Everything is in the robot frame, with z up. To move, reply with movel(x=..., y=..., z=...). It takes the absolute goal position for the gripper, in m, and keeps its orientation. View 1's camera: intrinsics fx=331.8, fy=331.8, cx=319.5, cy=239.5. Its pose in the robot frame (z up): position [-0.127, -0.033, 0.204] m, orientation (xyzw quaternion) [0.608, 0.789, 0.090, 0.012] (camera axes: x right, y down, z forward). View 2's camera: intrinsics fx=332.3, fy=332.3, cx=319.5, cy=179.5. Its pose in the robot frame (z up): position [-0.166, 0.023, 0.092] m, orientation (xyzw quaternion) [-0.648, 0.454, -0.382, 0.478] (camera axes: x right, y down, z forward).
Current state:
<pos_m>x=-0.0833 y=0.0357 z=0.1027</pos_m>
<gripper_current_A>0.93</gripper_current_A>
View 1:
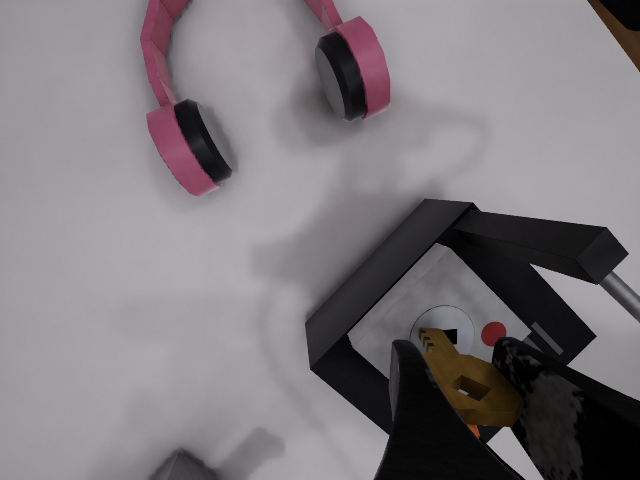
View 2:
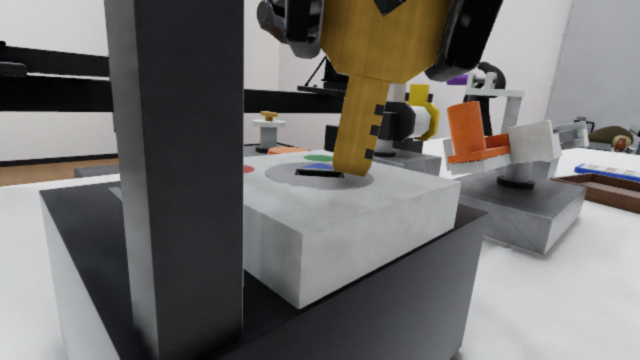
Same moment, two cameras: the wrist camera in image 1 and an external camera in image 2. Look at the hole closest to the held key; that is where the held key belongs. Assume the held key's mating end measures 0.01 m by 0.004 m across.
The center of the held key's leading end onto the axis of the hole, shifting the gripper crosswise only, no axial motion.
movel(x=-0.0807, y=0.0444, z=0.1027)
